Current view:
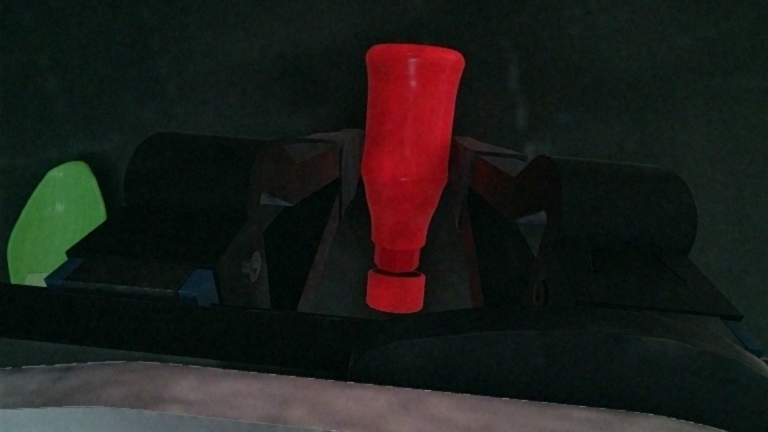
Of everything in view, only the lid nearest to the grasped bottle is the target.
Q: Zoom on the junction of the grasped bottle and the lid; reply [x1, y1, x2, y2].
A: [280, 100, 470, 290]
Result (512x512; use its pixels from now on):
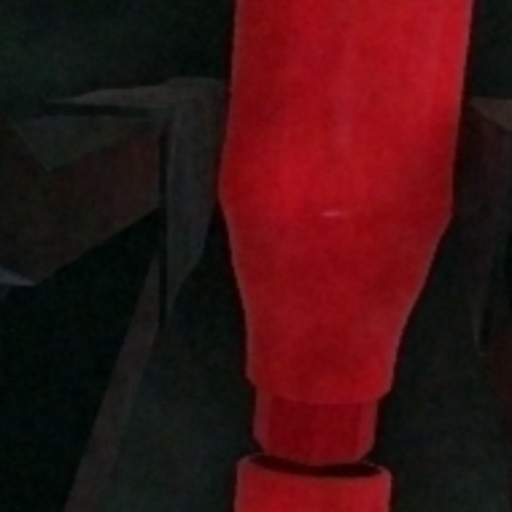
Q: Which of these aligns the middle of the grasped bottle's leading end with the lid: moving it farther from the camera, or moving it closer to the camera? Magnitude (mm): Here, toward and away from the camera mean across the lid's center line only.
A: Unclear from this view: somewhere between 7.0 mm closer and 3.0 mm farther. I'd look again from closer, or from another side.
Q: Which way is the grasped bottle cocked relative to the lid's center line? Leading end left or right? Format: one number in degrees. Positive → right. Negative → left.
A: -1
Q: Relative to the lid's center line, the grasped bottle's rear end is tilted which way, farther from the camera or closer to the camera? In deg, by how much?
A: 15° closer
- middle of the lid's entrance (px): [315, 465]
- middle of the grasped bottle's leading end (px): [312, 441]
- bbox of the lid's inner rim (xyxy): [250, 454, 380, 477]
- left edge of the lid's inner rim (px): [249, 459]
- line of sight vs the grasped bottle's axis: 67°
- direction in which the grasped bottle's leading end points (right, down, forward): [-0.08, 0.95, 0.29]
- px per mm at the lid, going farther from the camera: 1.2
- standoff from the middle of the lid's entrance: 3.1 mm
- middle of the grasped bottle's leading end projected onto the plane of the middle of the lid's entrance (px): [311, 464]
